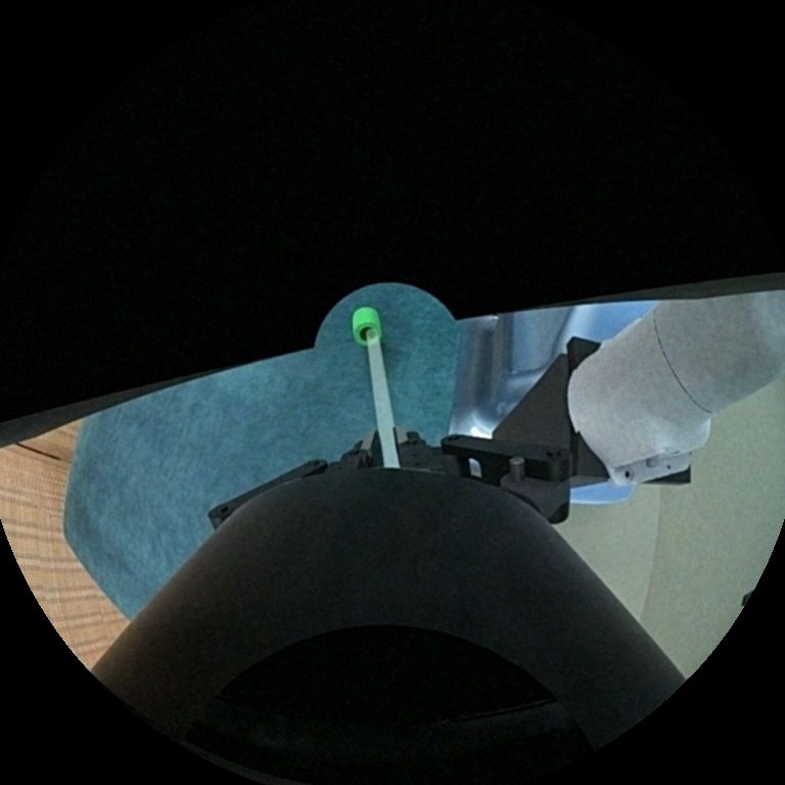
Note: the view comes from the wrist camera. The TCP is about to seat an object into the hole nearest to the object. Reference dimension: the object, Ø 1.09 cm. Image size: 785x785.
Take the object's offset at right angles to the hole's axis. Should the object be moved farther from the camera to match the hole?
Yes
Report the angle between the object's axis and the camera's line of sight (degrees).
33.6°
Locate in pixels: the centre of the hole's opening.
(367, 333)
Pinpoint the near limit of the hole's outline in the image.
(366, 326)
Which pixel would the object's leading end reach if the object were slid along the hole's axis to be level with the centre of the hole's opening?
(371, 326)
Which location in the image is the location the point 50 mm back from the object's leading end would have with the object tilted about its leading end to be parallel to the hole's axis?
(377, 367)
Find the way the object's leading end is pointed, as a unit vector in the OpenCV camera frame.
[-0.14, -0.71, 0.69]
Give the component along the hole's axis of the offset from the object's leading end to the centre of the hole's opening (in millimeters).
12.1 mm
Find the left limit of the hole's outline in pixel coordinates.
(359, 335)
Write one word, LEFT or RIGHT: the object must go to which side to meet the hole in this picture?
LEFT
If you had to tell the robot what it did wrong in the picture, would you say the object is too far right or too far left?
I'd say it's too far right.
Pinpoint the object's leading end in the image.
(372, 333)
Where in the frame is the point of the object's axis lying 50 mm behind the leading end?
(377, 367)
